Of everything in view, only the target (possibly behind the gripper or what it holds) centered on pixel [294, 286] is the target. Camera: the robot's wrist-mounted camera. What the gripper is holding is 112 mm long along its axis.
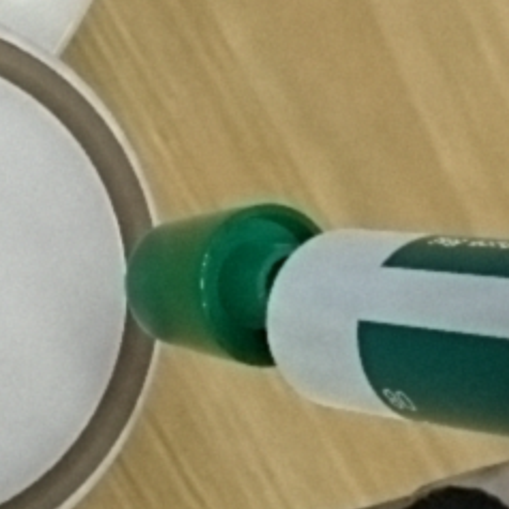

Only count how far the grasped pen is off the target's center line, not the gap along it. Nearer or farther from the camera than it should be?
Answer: nearer

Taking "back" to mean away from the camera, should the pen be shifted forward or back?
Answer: back

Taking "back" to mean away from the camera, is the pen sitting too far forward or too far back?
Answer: too far forward

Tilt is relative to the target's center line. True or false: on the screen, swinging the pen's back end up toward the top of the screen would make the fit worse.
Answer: False

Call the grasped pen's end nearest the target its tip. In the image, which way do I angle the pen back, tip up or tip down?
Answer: Tip down

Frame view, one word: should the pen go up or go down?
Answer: up

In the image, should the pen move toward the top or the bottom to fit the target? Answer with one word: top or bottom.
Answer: top
